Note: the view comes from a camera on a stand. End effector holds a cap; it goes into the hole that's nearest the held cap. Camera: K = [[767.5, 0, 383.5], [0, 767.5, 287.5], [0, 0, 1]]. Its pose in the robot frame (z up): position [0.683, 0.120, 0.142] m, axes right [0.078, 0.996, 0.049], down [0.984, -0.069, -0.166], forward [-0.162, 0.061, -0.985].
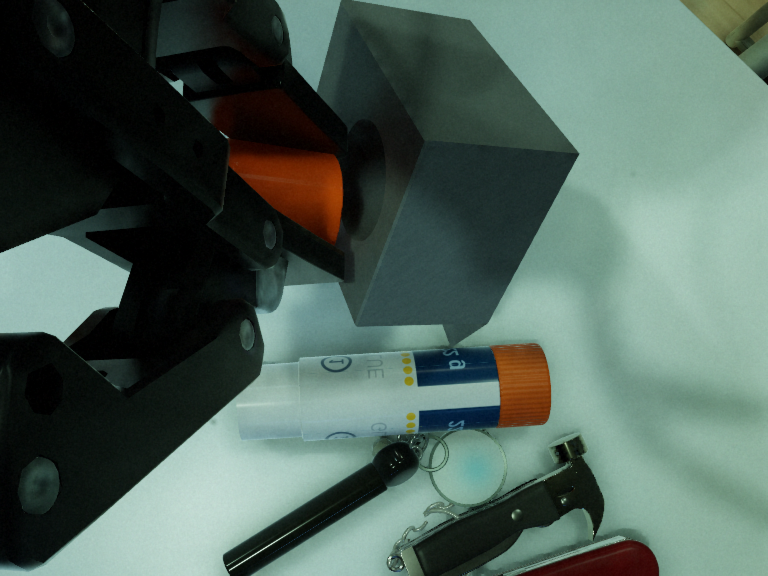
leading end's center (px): (323, 210)
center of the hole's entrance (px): (360, 180)
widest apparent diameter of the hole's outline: 123 px
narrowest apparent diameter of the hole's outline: 48 px
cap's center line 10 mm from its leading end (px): (282, 205)
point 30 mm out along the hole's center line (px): (231, 172)
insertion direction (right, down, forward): [0.91, 0.00, 0.42]
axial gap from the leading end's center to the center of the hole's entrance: 6 mm
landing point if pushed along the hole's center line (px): (348, 211)
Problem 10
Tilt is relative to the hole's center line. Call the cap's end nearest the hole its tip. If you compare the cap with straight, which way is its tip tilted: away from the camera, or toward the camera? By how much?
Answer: Toward the camera, 2 degrees
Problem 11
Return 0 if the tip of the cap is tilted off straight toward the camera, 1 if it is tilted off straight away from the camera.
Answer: 0
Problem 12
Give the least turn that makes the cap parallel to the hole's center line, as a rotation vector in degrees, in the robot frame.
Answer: [-1, 2, 5]
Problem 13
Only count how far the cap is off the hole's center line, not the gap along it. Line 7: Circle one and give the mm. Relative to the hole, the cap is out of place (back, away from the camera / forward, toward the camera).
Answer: Back, away from the camera, 6 mm
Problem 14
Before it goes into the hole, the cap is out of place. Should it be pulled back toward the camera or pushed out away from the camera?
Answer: Pulled back
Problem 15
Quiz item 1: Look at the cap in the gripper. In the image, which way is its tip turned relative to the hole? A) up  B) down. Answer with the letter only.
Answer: B
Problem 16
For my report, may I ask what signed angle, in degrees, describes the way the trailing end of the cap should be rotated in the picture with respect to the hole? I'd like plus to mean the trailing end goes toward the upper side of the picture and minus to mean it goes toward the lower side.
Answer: -5°
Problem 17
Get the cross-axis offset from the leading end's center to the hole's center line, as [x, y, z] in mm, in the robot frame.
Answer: [-5.2, 3.0, 7.6]
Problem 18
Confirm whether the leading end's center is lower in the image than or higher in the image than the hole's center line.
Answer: lower
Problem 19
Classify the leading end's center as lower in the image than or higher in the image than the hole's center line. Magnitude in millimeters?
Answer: lower, 7 mm
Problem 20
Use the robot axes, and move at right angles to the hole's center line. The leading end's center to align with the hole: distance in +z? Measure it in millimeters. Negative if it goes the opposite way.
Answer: 8
